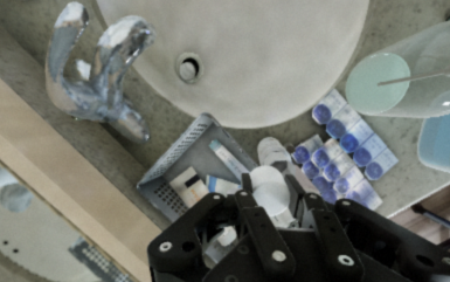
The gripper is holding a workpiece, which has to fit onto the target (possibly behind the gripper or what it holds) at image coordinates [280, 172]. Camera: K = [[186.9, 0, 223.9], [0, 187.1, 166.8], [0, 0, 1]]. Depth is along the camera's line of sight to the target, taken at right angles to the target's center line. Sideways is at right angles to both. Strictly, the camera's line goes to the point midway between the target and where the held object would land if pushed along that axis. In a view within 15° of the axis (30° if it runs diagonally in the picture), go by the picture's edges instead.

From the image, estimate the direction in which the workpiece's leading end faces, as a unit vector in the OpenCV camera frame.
[0.07, -0.36, 0.93]
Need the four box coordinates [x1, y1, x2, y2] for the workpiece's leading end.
[246, 165, 282, 196]
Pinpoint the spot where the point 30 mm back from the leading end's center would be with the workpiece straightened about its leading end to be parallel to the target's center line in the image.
[267, 195]
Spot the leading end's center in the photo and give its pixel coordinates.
[264, 181]
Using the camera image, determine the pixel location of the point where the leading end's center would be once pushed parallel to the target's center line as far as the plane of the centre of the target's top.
[264, 179]
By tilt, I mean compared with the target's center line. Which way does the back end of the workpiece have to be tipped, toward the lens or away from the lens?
Toward the lens
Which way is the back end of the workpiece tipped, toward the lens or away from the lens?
Away from the lens
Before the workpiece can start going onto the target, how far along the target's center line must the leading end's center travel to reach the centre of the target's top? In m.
Can't tell exactly at this size: roughly 0.000 to 0.013 m. A closer look would settle it.
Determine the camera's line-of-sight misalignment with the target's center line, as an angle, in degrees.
20.9 degrees
